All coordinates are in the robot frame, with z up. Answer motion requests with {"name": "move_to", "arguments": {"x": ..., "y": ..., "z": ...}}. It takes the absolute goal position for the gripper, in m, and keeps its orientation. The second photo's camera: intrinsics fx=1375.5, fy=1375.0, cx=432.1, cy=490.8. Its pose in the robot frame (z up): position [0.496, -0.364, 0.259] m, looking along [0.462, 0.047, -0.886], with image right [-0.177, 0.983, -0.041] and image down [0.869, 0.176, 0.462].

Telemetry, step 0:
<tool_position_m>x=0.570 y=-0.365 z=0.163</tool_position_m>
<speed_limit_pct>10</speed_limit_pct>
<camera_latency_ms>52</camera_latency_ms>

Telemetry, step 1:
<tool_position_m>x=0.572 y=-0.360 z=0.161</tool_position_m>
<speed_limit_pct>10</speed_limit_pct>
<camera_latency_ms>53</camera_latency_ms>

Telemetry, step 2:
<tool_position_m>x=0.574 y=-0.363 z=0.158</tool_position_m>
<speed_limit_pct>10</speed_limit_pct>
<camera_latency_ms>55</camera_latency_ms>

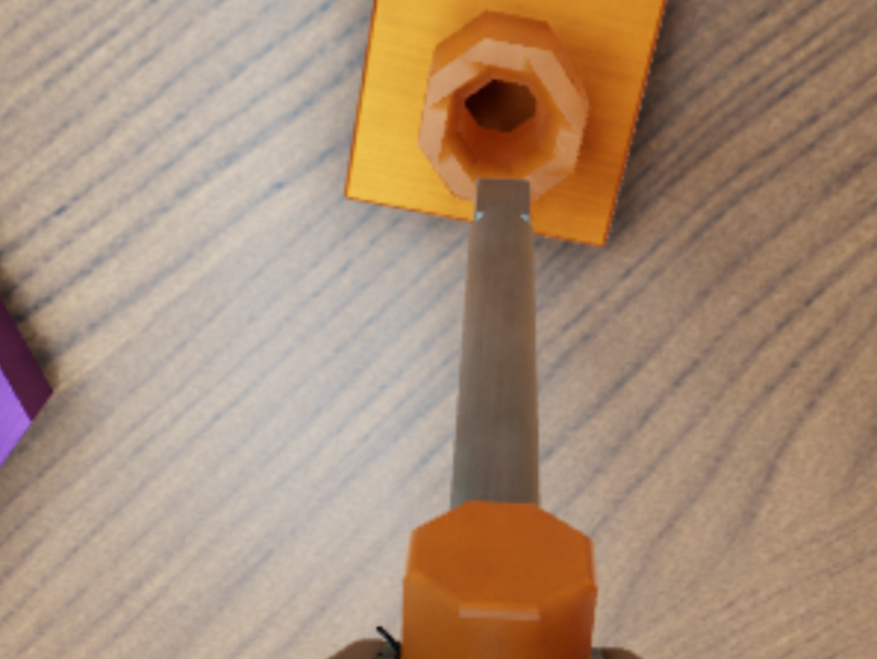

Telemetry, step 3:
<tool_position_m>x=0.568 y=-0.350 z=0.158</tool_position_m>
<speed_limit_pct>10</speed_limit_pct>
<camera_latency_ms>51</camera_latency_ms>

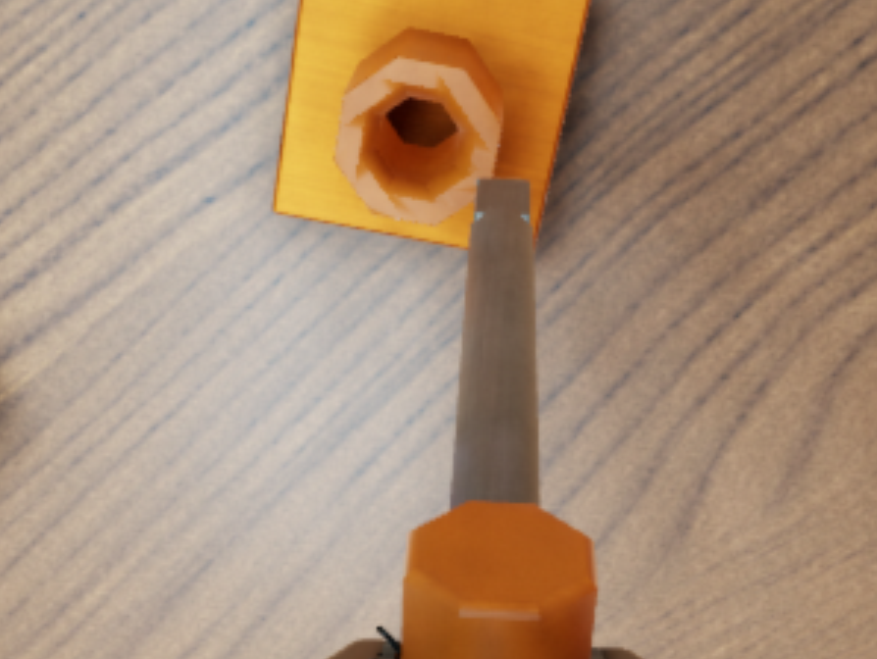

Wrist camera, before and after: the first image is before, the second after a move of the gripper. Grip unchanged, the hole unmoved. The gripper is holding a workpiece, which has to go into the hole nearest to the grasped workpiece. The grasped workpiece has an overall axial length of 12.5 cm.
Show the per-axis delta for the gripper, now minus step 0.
x=-0.002 y=0.015 z=-0.005
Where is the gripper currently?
x=0.568 y=-0.350 z=0.158
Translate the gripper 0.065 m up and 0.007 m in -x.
{"name": "move_to", "arguments": {"x": 0.561, "y": -0.350, "z": 0.223}}
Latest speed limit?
10%
